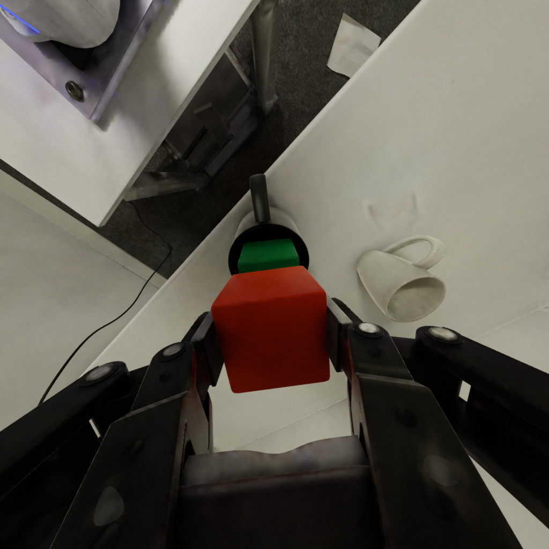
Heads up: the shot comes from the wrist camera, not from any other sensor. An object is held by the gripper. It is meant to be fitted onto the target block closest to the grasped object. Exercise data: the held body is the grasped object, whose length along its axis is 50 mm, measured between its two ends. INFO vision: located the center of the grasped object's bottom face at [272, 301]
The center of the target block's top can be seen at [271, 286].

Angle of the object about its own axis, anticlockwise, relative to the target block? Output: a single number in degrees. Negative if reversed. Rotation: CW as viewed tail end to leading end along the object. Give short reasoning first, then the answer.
Across its leading end, its midline runs from [238, 306] to [305, 296]
Matched to the target block, that would run from [238, 305] to [305, 297]
So it's rolled about 1° anticlockwise
Final answer: 1
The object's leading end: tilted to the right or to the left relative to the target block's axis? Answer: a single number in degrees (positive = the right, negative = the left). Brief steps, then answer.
Leading end at [272, 301]
50 mm back along its center line: [275, 348]
If it were straight, that would be at [276, 366]
The difference has a component of 0.1 px to the right
At about 2.13 px/mm, that's 0.1 / 2.13 = 0.0 mm
Its tail end leans asin(0.0 / 50) = 0° that way
Final answer: 0
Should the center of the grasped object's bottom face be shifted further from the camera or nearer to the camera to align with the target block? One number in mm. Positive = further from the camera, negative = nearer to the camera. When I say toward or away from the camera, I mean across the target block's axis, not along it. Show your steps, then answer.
Leading end at [272, 301], target block at [271, 286]
Gap along the axis ≈ 24.6 mm
Pushed straight on, it lands at [271, 283]
Its miss has a component of 3.1 px nearer to the camera
Scale that way ≈ 0.98 px/mm
Offset = 3.1 / 0.98 = 3.2 mm
Final answer: 3.2
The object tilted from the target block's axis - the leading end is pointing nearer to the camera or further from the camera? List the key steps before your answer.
Leading end at [272, 301]
50 mm back along its center line: [275, 348]
If it were straight, that would be at [276, 366]
The difference has a component of 15.8 px nearer to the camera
At about 1.34 px/mm, that's 15.8 / 1.34 = 11.8 mm
Its tail end leans asin(11.8 / 50) = 14° that way, so its leading end points further from the camera
Final answer: Further
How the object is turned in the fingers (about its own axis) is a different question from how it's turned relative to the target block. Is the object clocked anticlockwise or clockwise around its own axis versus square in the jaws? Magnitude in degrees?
1° anticlockwise
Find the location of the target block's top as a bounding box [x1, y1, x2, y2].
[236, 257, 300, 311]
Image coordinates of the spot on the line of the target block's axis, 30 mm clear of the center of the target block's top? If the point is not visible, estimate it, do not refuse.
[272, 309]
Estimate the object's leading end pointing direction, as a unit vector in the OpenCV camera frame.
[-0.04, -0.28, 0.96]
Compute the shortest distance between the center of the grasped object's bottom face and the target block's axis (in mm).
3.2
